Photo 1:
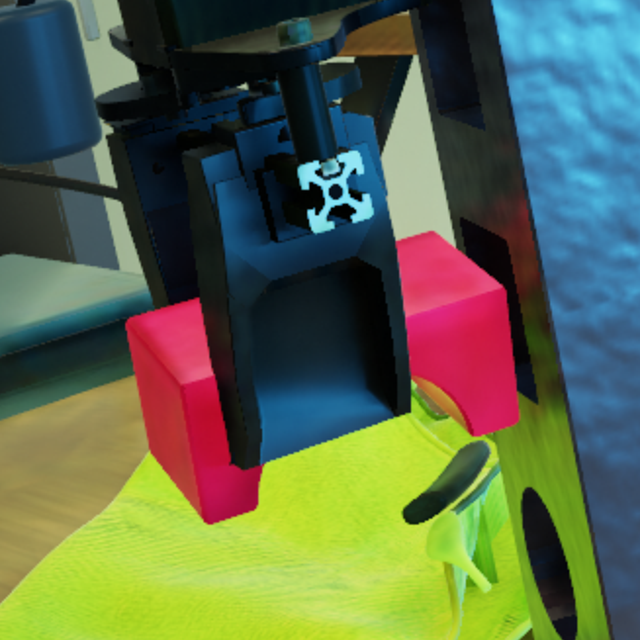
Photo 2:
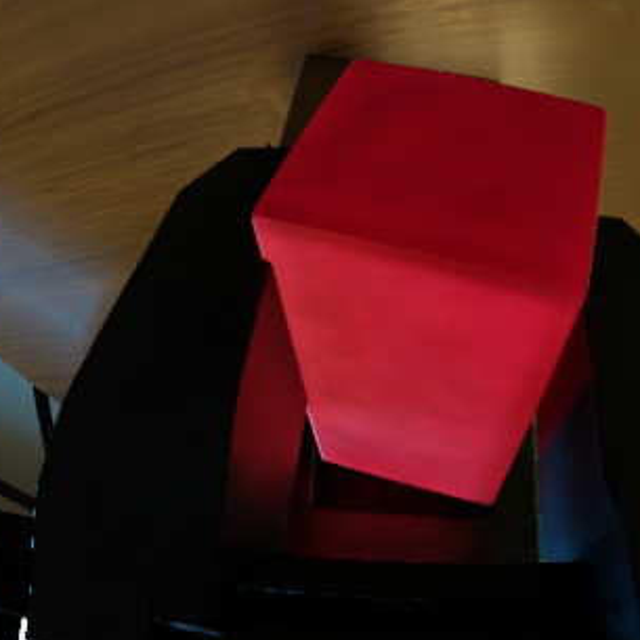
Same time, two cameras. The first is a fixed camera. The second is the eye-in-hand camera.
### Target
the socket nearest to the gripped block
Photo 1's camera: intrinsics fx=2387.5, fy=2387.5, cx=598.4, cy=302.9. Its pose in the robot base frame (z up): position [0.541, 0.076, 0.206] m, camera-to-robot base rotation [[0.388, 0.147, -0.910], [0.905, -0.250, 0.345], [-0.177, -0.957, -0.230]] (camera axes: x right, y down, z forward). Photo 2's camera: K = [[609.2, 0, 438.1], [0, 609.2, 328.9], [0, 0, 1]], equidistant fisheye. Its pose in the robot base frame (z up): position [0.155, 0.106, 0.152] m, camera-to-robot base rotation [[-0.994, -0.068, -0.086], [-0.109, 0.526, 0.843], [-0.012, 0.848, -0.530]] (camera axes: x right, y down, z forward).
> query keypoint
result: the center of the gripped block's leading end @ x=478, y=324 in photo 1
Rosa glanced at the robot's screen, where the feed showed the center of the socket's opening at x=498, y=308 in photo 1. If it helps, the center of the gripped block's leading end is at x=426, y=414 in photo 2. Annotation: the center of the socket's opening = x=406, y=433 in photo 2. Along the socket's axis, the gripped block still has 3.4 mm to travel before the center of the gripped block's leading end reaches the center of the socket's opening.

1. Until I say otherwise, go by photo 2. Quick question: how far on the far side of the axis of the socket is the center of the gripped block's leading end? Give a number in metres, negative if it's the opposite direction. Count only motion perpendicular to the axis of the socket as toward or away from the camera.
0.0034

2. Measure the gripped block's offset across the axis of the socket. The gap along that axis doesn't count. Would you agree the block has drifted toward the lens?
No

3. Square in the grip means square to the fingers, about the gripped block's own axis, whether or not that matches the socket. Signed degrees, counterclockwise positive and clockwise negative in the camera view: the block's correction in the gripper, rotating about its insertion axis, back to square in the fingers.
14°

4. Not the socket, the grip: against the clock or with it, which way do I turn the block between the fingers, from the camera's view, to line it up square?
against

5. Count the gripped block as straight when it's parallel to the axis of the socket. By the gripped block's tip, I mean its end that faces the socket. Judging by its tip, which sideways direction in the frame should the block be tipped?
Left

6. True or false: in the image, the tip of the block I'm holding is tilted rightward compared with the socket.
True

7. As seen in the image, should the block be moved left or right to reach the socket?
Left

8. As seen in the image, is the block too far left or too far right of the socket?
Too far right

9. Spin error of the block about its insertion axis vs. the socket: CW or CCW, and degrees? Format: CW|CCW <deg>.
CW 14
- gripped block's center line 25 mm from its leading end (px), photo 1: x=348, y=364
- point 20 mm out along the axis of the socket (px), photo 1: x=389, y=336
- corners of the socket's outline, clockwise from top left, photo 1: x=458, y=216, x=507, y=240, x=539, y=406, x=489, y=371
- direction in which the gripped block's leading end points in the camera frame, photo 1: [0.88, -0.27, 0.39]
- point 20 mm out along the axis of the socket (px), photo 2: x=426, y=383
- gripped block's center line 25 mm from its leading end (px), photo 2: x=433, y=337
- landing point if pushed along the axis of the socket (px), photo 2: x=423, y=421
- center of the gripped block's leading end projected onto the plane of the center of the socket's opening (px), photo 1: x=496, y=319
